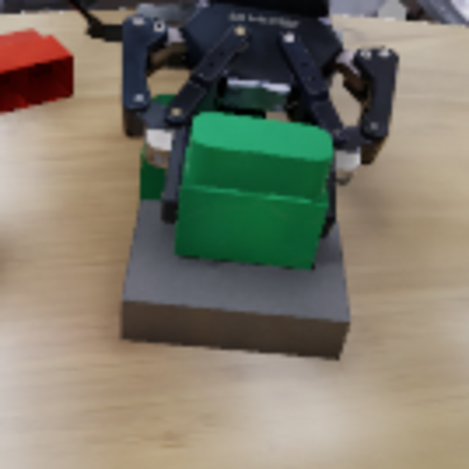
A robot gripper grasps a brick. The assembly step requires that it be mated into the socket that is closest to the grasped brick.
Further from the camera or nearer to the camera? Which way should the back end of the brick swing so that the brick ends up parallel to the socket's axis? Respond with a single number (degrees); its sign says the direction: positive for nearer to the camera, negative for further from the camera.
0
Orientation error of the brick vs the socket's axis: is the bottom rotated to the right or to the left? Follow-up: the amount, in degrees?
1° left
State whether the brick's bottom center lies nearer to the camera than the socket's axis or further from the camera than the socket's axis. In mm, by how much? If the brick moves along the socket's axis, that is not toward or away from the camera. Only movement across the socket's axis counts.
Can't tell exactly from this view: probably between 9 mm nearer and 3 mm further. A closer look or another angle would help.
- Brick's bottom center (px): [243, 240]
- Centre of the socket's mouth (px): [245, 240]
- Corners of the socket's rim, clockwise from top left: [180, 212], [311, 226], [314, 271], [174, 256]
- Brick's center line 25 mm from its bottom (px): [251, 197]
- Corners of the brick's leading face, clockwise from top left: [178, 212], [307, 227], [311, 270], [173, 255]
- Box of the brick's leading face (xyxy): [173, 212, 311, 270]
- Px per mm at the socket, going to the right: 2.1
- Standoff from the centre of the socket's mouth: 3 mm
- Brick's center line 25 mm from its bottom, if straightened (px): [250, 197]
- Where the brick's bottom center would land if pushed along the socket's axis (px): [242, 245]
